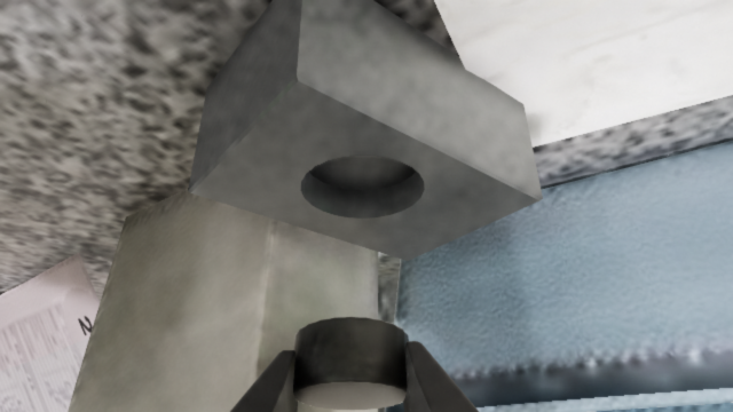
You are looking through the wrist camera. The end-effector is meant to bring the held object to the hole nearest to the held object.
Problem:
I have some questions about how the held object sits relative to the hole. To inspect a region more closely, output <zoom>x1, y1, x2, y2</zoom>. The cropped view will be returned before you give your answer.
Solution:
<zoom>170, 42, 540, 412</zoom>
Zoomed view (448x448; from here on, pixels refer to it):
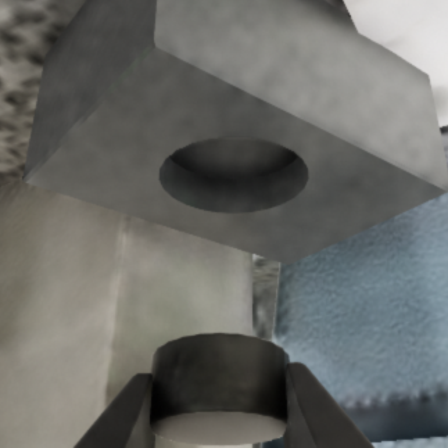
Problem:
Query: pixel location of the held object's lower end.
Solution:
[220, 357]
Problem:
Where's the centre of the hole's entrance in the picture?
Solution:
[233, 179]
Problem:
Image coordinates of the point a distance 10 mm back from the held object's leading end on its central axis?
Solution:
[219, 412]
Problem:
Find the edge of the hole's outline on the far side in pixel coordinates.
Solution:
[233, 213]
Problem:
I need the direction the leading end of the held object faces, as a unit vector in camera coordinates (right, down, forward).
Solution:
[0.00, -0.83, 0.56]
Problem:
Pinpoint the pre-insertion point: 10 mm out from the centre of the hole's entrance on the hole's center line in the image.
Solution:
[234, 228]
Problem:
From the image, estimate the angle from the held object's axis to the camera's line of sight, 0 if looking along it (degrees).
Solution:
70
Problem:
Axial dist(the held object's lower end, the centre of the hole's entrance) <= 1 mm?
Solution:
No
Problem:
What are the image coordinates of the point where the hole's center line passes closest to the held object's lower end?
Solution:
[235, 330]
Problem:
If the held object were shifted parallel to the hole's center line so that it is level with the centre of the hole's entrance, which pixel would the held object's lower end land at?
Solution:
[221, 219]
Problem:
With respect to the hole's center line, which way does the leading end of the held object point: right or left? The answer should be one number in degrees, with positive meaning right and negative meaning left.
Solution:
0
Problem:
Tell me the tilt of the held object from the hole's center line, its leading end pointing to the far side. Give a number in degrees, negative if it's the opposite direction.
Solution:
+5
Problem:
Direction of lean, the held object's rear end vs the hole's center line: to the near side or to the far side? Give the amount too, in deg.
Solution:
5 degrees to the near side
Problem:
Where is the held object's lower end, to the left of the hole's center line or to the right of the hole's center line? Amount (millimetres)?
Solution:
2 mm left
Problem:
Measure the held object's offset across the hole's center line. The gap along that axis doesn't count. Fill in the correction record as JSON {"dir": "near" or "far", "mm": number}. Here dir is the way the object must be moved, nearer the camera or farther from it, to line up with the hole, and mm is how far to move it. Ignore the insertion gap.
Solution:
{"dir": "near", "mm": 17}
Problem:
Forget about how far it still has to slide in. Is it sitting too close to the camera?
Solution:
No
